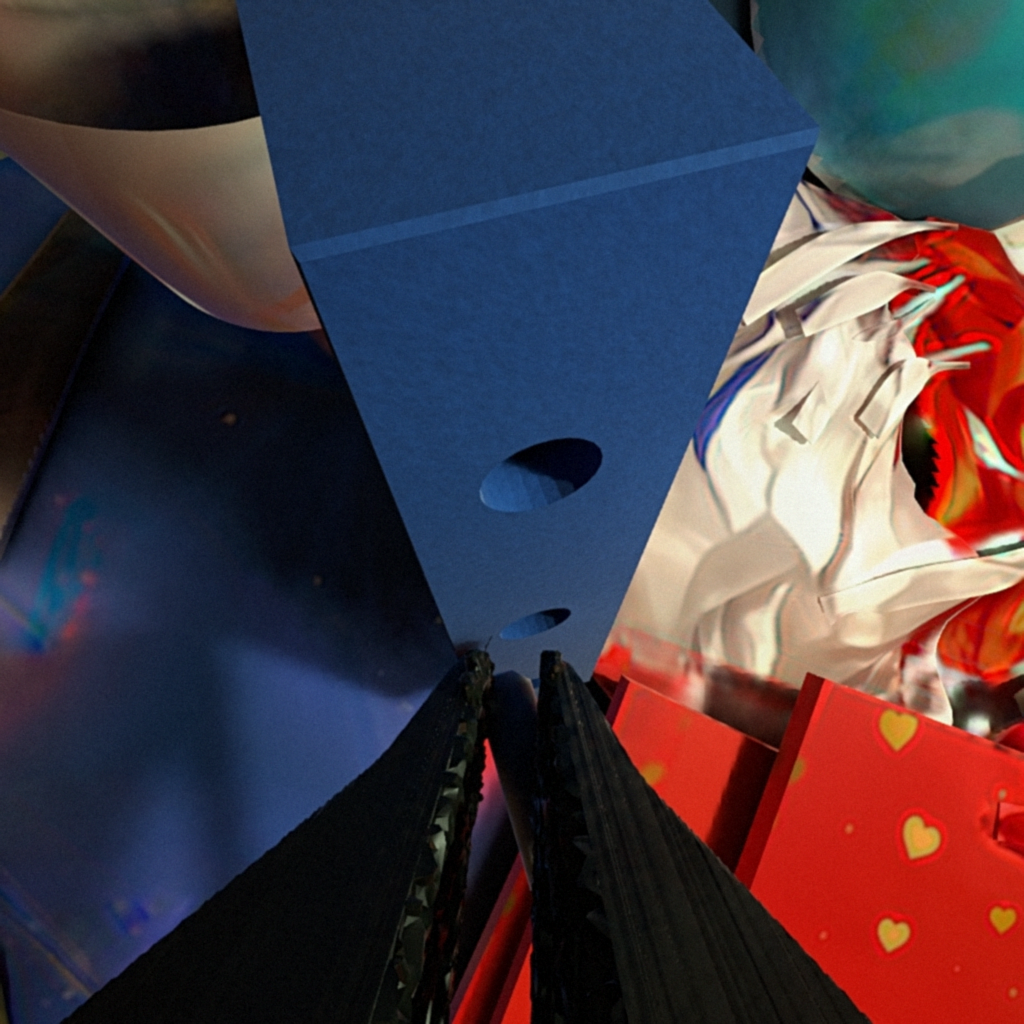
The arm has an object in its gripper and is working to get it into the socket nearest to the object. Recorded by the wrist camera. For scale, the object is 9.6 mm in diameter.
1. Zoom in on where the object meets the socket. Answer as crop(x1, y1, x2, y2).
crop(320, 570, 640, 890)
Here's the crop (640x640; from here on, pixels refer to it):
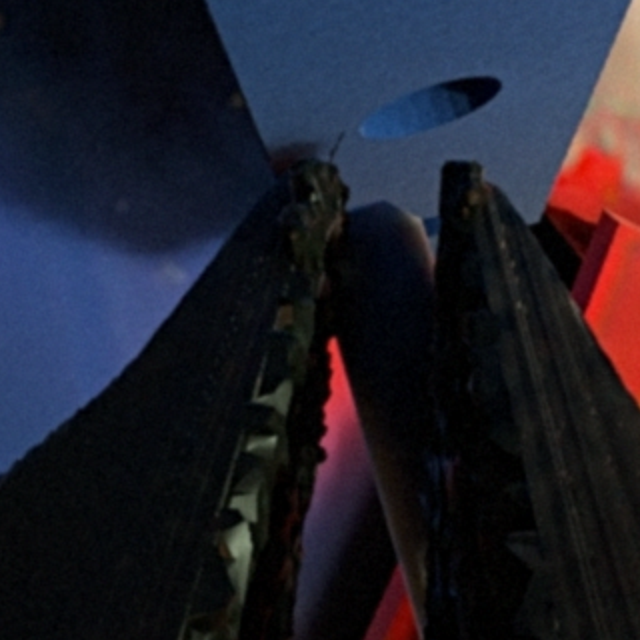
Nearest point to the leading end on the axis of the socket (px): (455, 178)
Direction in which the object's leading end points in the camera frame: [-0.29, -0.94, 0.15]

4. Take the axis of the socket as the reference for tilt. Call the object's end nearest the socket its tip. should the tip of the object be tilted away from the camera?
yes

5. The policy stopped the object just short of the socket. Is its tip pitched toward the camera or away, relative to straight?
Its tip is pitched toward the camera.
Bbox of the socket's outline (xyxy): [359, 76, 502, 138]
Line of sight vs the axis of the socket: 74°
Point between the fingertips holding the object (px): (388, 228)
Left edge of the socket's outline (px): (359, 132)

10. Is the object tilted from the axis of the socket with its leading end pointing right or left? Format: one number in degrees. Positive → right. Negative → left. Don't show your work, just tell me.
+1
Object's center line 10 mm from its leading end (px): (392, 328)

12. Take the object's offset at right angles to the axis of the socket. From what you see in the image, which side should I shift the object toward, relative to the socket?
The right
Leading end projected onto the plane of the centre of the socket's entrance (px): (336, 137)
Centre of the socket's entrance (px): (431, 108)
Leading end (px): (358, 209)
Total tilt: 17°
